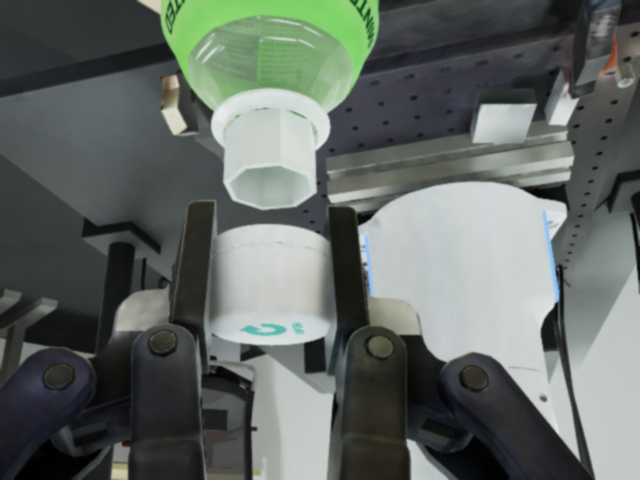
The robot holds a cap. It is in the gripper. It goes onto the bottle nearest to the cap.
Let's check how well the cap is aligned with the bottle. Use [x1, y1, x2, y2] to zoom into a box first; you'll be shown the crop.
[90, 120, 390, 420]
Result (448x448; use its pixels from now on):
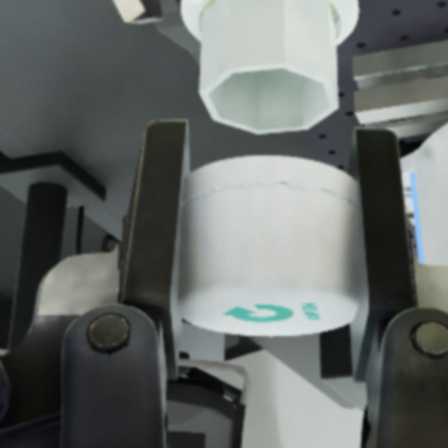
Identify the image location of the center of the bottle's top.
[269, 101]
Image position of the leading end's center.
[270, 192]
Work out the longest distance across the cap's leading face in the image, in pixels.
182
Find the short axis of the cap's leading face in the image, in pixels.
73
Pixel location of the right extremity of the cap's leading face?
[361, 193]
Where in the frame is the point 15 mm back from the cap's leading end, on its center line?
[269, 279]
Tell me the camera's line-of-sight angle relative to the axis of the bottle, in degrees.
60
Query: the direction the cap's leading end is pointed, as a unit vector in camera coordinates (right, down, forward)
[-0.02, -0.91, 0.41]
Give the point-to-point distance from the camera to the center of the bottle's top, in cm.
16.2 cm
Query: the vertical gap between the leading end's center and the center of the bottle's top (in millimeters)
18.8
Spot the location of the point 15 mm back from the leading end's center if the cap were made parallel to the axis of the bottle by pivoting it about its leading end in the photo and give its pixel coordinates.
[270, 279]
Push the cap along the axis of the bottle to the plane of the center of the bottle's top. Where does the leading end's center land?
[270, 94]
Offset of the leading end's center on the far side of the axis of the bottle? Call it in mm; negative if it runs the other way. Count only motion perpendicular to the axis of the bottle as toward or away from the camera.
-2.4
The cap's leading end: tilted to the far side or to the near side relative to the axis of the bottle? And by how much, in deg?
1 degree to the near side
